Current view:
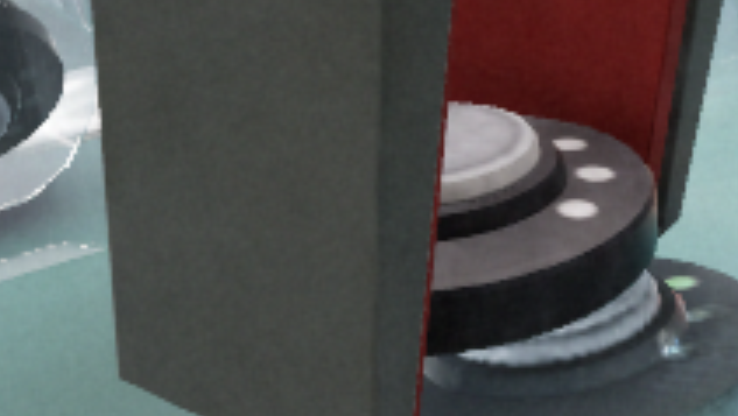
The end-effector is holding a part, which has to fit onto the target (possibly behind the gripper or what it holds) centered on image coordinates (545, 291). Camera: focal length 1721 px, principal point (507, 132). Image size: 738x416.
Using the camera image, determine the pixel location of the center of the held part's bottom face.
(436, 250)
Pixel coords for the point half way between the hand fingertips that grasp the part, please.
(429, 263)
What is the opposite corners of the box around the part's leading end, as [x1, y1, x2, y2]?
[214, 163, 657, 359]
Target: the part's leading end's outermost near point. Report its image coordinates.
(446, 357)
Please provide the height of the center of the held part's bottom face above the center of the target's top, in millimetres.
4
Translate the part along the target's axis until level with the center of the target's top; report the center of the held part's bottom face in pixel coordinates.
(444, 296)
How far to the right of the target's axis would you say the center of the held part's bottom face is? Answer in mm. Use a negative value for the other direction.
-8
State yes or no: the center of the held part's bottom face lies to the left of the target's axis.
Yes
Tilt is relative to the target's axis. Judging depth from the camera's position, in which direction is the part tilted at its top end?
Toward the camera's position
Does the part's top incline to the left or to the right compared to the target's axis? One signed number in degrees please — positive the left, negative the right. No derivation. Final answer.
-4
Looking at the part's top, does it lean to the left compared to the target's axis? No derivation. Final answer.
No
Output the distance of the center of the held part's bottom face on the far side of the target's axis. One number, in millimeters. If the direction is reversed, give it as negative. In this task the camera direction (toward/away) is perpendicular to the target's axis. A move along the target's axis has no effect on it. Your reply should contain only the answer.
2
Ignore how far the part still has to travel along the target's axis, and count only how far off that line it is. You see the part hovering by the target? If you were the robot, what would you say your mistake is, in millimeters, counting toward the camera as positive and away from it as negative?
-2 mm
